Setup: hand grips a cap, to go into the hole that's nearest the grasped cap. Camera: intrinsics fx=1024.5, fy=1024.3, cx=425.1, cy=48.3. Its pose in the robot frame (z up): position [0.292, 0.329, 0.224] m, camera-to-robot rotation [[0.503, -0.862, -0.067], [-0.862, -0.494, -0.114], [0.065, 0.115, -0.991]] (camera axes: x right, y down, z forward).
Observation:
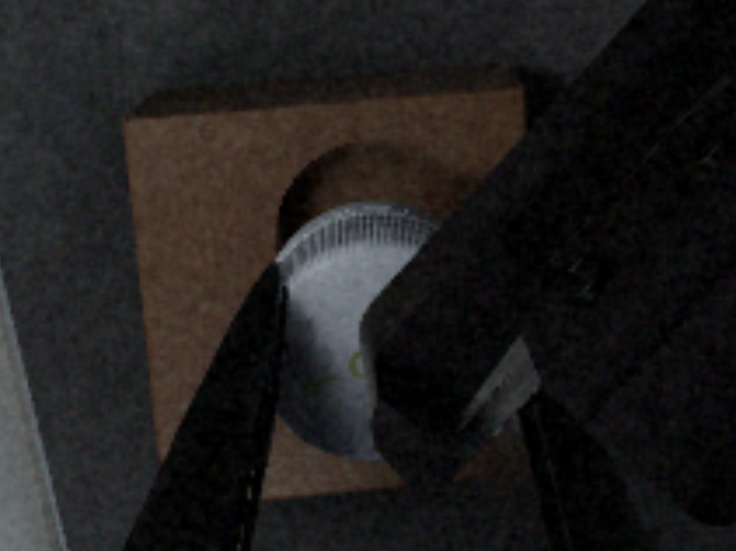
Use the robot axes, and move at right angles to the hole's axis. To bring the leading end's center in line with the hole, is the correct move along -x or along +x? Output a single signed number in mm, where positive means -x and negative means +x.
-0.3
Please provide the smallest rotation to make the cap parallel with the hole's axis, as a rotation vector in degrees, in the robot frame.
[-2, 3, 0]
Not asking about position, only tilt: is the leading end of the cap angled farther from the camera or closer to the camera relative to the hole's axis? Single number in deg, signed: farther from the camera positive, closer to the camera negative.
-4
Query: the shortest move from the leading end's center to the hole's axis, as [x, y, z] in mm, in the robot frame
[0.3, -0.1, 0.0]
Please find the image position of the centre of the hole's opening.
[373, 235]
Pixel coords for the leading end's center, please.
[374, 304]
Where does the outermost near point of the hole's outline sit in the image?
[368, 140]
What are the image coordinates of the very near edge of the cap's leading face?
[369, 199]
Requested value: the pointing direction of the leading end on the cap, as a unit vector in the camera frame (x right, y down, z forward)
[-0.08, -0.18, 0.98]
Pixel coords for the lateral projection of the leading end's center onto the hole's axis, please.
[376, 303]
